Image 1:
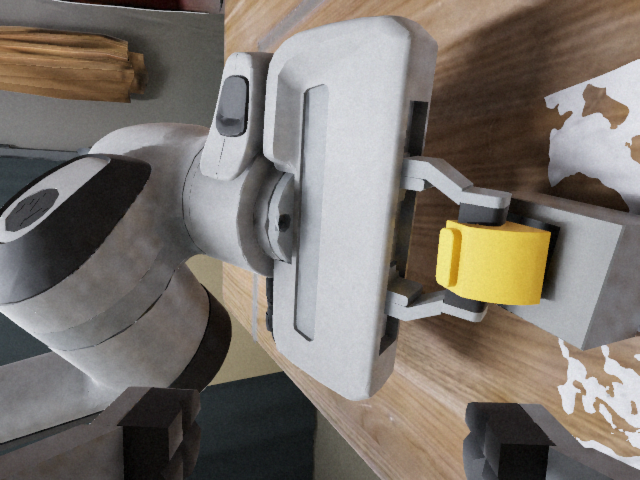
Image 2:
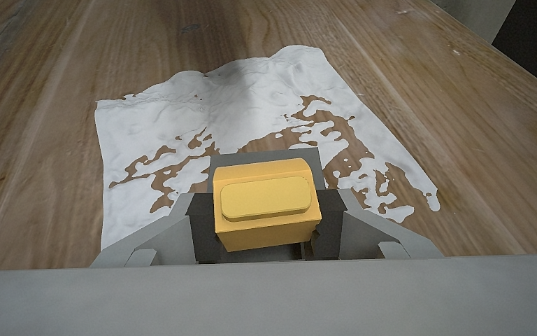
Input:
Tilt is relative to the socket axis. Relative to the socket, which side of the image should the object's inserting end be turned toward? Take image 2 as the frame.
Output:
Right

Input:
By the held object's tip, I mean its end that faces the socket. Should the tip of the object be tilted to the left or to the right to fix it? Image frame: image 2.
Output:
The tip should be tilted to the right.

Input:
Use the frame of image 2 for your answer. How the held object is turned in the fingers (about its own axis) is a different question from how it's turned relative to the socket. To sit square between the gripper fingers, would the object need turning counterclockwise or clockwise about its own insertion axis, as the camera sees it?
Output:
Clockwise

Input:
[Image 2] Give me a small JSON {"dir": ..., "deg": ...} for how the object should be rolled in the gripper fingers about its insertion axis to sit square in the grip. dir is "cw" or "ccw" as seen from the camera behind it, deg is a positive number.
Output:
{"dir": "cw", "deg": 6}

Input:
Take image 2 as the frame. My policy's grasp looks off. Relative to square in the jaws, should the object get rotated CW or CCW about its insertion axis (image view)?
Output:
CW

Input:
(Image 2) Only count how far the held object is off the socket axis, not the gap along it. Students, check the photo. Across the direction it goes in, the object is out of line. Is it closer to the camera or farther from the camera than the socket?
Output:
Farther

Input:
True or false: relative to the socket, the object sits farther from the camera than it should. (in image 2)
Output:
True

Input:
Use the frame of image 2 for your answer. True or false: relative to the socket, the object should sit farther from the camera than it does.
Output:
False

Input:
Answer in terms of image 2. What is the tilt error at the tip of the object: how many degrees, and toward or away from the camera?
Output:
12° away from the camera

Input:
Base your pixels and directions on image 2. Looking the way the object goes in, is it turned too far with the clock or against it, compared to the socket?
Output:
Against it

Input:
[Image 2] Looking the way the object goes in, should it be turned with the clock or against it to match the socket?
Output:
With it

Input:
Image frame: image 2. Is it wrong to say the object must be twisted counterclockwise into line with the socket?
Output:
Yes

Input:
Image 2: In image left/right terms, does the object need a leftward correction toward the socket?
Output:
Yes
